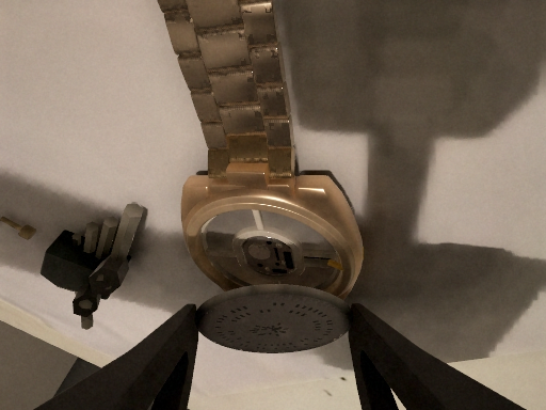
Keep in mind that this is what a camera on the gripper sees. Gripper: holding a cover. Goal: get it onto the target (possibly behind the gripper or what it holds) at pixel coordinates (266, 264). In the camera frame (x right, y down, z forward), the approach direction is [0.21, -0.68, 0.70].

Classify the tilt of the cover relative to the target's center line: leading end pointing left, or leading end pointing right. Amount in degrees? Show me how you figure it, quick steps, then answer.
Leading end at (274, 321)
10 mm back along its center line: (274, 352)
If it were straight, that would be at (267, 351)
The difference has a component of 7.1 px right
At about 3.18 px/mm, that's 7.1 / 3.18 = 2.2 mm
Its tail end leans asin(2.2 / 10) = 13° that way, so its leading end points left
Answer: Left, 13°

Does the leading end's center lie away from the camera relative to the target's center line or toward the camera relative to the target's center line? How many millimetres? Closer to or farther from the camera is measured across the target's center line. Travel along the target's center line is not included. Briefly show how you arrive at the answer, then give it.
Leading end at (274, 321), target at (266, 264)
Gap along the axis ≈ 6.3 mm
Pushed straight on, it lands at (277, 304)
Its miss has a component of 36.1 px away from the camera
Scale that way ≈ 1.63 px/mm
Offset = 36.1 / 1.63 = 22.1 mm
Answer: Away, 22.1 mm

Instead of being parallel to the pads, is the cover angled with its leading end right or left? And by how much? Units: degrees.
Unclear from this view: somewhere between 11° left and 19° right. A closer look or another angle would help.

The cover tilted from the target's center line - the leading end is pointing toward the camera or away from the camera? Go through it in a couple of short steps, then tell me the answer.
If it were straight, the cover would be seen about 64° from end-on
It's seen about 67° from end-on
Its tail end leans 67 - 64 = 3° away from the camera, so its leading end points toward the camera
Answer: Toward
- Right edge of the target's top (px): (349, 285)
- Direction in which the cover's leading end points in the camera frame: [-0.01, -0.74, 0.67]
